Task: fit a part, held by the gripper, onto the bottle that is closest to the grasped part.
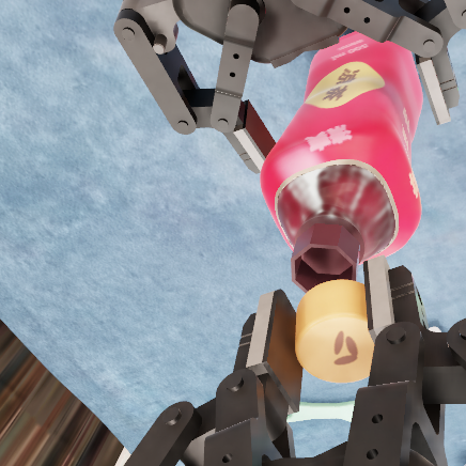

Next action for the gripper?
Tilt the part's rear end 7 degrees left, pivoting on its leading end. Move the part 9.0 mm left and 3.2 mm closer to the camera. Then guide it straight on.
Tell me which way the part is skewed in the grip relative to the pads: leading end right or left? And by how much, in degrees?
Left, 1 degree
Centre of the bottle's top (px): [323, 272]
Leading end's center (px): [341, 315]
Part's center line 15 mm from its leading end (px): [342, 345]
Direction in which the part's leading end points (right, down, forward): [-0.02, -0.63, 0.77]
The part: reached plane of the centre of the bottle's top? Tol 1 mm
No
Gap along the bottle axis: 17.7 mm
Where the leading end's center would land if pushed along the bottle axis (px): [346, 284]
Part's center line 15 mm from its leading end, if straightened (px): [336, 345]
